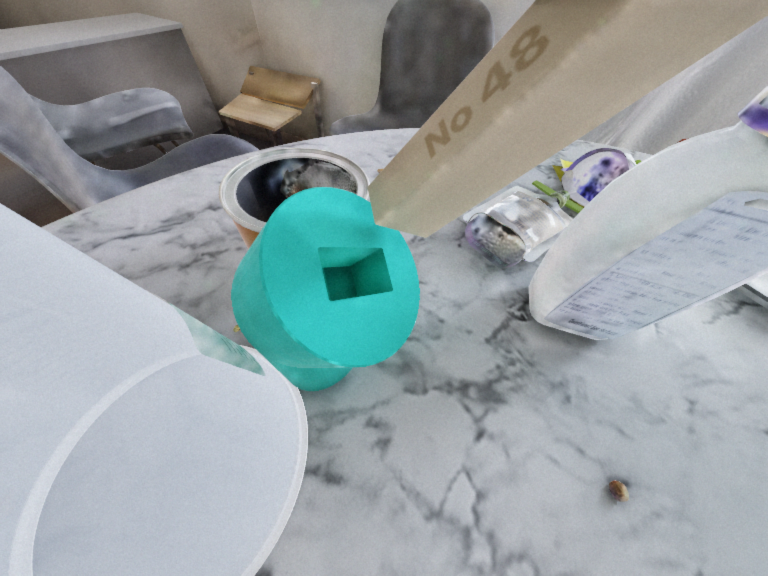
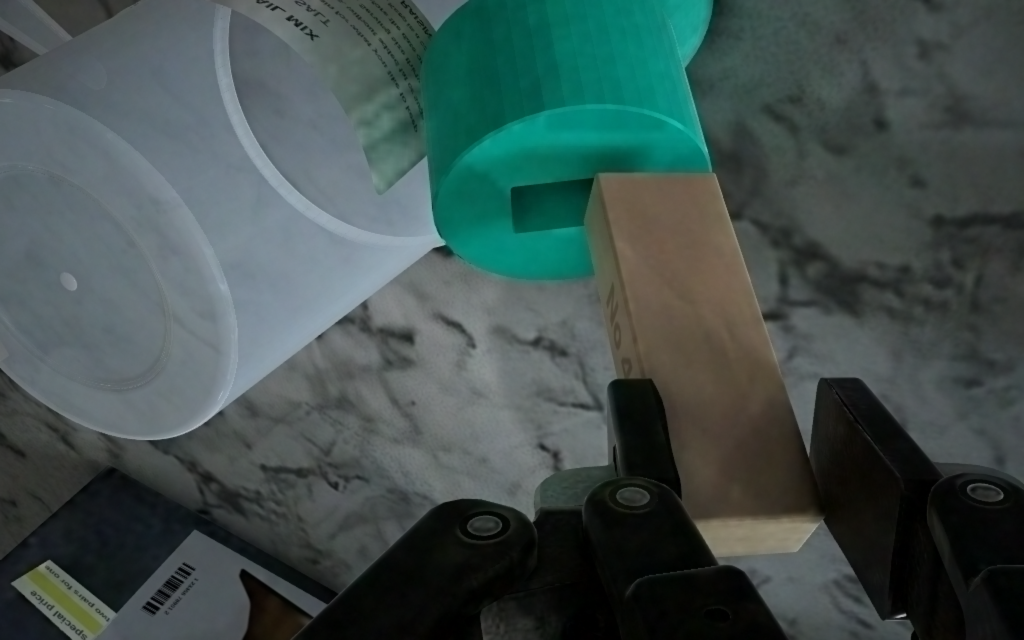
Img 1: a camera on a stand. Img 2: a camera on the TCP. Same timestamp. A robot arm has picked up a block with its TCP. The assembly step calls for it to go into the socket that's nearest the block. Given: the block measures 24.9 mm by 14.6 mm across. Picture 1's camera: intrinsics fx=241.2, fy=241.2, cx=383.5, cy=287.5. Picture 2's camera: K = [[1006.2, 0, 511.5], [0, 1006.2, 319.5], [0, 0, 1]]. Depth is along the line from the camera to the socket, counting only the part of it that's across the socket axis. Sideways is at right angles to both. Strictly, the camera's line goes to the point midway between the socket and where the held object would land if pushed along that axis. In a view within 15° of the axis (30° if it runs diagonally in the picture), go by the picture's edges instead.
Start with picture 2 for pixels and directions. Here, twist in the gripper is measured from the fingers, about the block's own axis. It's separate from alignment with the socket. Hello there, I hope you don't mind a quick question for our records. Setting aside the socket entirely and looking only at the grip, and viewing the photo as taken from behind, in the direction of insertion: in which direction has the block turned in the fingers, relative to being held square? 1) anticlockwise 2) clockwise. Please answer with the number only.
2
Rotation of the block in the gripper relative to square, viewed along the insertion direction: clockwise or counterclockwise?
Clockwise
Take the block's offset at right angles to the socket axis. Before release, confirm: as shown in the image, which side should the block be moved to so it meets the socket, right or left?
Left
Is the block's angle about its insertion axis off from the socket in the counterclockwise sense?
No.
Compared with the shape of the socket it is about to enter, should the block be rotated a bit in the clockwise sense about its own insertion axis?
No
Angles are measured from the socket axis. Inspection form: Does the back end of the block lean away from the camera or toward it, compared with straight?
The back end leans 5.5° toward the camera.
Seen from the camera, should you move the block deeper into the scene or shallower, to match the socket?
Deeper
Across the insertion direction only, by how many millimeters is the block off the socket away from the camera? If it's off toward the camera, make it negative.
-13.8 mm
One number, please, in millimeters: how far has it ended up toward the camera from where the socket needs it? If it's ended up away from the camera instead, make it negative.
+13.8 mm
